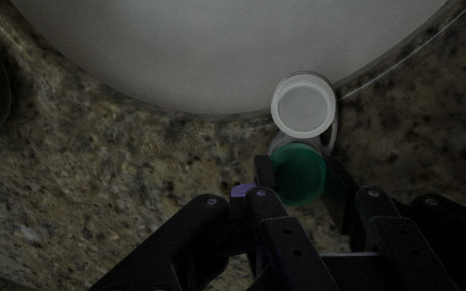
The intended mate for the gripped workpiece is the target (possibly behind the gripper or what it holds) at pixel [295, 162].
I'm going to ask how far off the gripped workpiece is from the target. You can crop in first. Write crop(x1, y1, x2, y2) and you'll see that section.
crop(240, 100, 340, 200)
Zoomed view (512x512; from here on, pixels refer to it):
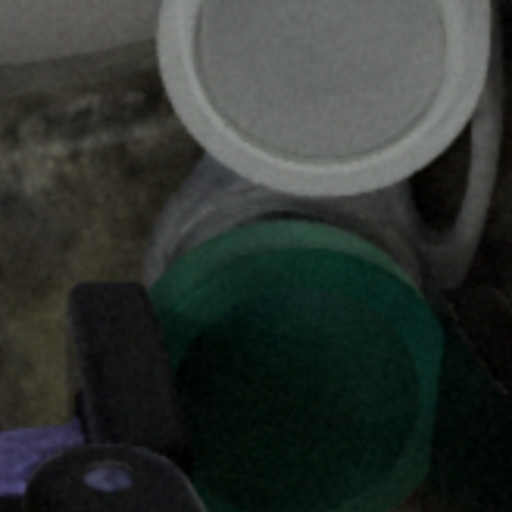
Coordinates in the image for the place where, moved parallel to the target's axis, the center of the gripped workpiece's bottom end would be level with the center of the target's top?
(289, 314)
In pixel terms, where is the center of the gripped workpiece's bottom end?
(276, 365)
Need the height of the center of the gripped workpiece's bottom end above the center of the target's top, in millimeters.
10 mm
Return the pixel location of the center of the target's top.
(285, 317)
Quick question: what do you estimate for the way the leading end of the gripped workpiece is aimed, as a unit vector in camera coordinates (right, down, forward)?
[-0.01, -0.33, 0.94]
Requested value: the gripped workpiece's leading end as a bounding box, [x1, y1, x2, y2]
[120, 220, 433, 503]
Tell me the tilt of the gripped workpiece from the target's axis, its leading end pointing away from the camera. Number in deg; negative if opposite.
11
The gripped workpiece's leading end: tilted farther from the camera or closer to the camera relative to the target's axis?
Farther
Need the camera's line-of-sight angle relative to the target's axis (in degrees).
30°
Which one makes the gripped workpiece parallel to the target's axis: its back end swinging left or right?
Left
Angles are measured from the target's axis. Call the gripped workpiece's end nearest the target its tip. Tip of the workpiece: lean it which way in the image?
Right
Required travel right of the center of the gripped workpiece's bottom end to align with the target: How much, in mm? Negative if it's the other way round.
0
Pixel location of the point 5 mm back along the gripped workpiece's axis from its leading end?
(285, 387)
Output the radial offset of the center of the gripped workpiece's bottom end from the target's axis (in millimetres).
1 mm
